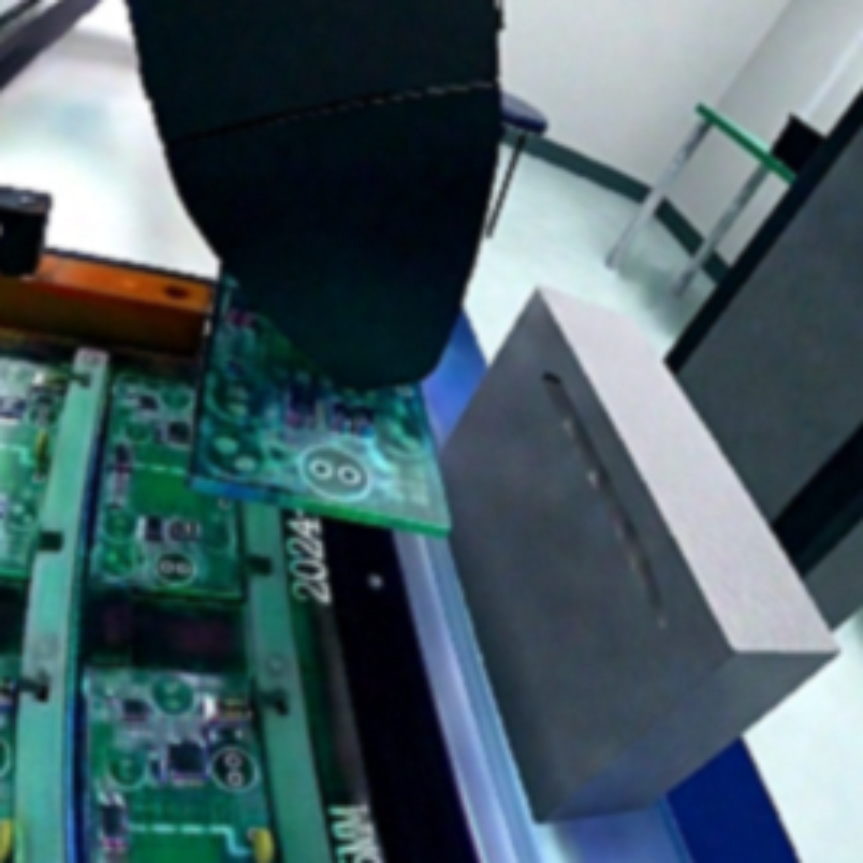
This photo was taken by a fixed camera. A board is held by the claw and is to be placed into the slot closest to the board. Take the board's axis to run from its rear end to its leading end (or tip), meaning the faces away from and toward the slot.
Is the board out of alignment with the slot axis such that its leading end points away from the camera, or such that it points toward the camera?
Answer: Toward
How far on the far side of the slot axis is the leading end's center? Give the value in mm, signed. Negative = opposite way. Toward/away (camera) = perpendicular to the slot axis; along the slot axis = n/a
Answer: -9
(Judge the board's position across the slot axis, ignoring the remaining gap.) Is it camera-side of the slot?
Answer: Yes.
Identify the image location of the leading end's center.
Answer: [417, 367]
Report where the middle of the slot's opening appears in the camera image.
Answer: [599, 477]
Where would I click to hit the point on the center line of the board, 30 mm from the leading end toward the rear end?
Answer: [224, 315]
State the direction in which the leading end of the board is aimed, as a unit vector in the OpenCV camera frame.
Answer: [0.83, 0.17, 0.53]
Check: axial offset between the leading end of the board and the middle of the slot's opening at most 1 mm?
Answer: No
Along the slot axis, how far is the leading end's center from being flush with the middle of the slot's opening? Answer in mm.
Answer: 45 mm
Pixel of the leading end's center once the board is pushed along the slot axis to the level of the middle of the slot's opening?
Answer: [643, 424]
